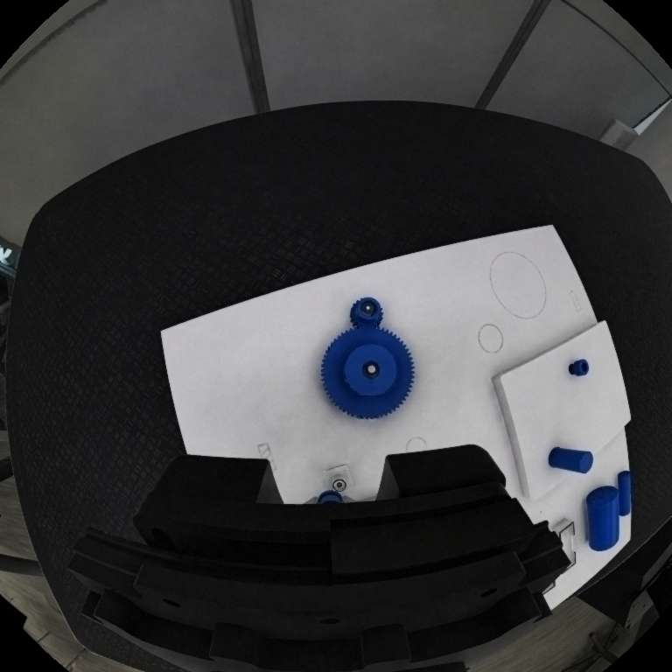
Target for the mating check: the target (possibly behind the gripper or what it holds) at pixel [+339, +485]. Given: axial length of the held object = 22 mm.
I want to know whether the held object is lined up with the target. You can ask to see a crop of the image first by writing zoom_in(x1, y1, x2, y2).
zoom_in(270, 440, 370, 540)
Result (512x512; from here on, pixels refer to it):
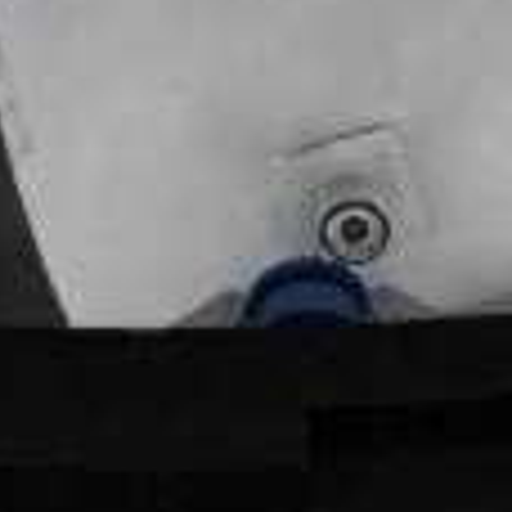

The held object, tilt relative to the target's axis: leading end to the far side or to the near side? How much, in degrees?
Hard to tell from this view: somewhere between 28° to the near side and 5° to the far side. I'd look again from closer, or from another side.

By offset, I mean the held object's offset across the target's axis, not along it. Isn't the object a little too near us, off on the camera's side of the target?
No

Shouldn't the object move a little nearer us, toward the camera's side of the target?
Yes

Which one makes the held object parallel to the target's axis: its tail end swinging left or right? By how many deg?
Can't tell exactly from this view: somewhere between 19° left and 13° right. I'd look again from closer, or from another side.

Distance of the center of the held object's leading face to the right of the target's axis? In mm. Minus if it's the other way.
-5.9

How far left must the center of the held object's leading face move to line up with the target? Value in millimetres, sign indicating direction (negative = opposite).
-5.9
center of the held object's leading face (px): (308, 314)
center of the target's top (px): (354, 234)
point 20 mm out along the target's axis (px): (360, 283)
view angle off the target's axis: 16°
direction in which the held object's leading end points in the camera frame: [-0.04, 0.17, 0.98]
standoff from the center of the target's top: 18.6 mm
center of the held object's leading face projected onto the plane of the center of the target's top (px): (308, 266)
